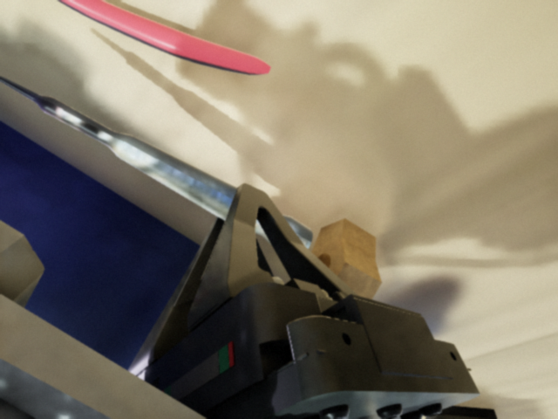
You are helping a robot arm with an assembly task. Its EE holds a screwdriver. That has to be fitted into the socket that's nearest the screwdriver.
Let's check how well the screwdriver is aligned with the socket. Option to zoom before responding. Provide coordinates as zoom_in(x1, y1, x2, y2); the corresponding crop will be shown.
zoom_in(160, 150, 360, 350)
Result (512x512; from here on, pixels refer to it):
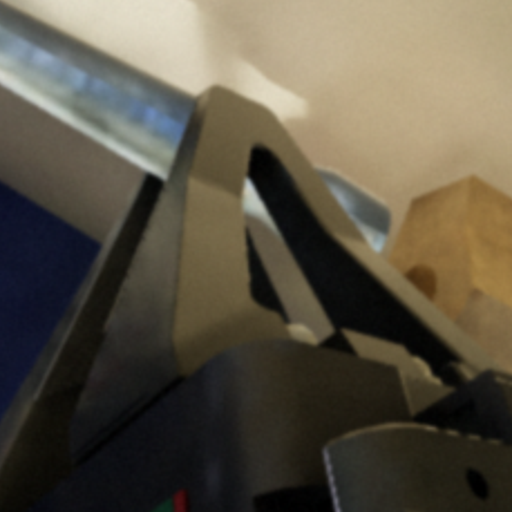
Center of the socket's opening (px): [408, 303]
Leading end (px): [363, 237]
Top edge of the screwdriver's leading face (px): [382, 200]
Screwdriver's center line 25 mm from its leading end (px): [264, 183]
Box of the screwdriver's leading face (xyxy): [337, 200, 390, 275]
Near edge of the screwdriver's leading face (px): [383, 247]
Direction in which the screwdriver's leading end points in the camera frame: [0.79, 0.46, 0.41]
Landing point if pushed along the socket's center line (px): [444, 282]
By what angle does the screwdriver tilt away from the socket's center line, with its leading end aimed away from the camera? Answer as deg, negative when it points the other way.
6.0
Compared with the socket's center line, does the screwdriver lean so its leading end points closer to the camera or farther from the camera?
Farther
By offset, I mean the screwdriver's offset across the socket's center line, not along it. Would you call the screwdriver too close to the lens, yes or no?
Yes
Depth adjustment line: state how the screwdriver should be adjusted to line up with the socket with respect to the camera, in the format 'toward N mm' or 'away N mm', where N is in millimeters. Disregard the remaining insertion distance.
away 10 mm
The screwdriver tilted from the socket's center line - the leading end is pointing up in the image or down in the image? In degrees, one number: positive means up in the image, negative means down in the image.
0.8
